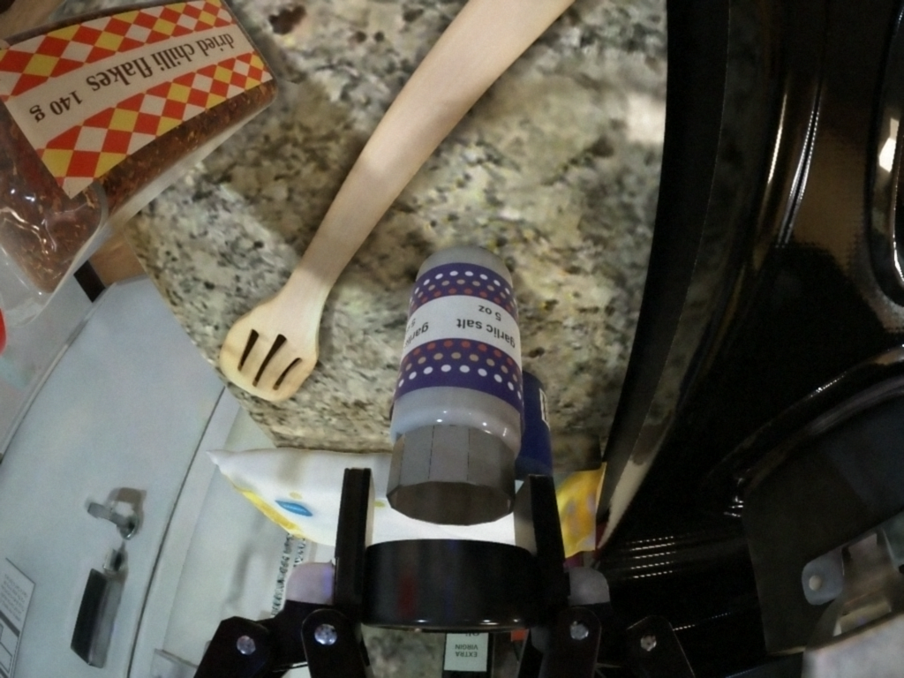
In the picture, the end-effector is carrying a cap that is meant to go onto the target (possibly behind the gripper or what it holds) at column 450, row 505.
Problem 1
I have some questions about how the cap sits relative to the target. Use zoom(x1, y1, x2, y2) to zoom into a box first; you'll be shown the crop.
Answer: zoom(340, 428, 590, 678)
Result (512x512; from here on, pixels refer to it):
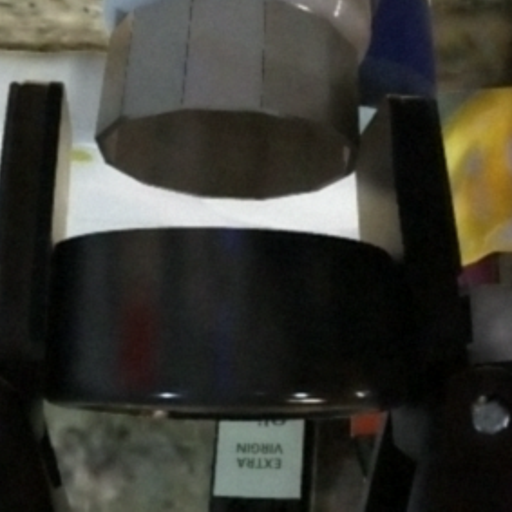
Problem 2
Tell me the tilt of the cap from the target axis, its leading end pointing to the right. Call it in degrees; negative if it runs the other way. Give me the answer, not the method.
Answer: -4.7
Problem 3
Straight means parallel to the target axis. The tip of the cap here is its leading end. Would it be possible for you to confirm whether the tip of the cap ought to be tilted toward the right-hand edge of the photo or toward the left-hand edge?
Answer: It ought to be tilted toward the right-hand edge.
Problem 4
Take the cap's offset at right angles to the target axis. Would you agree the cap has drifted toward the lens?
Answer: Yes
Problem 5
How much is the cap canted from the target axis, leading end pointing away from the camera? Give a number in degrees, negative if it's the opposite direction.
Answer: -1.4
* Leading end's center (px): (218, 261)
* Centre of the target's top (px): (226, 159)
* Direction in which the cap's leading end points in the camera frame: [-0.02, -0.73, 0.68]
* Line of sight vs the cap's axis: 77.2°
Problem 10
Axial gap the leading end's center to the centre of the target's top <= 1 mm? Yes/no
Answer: No
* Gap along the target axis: 18 mm
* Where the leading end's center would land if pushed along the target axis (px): (226, 141)
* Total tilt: 4.9°
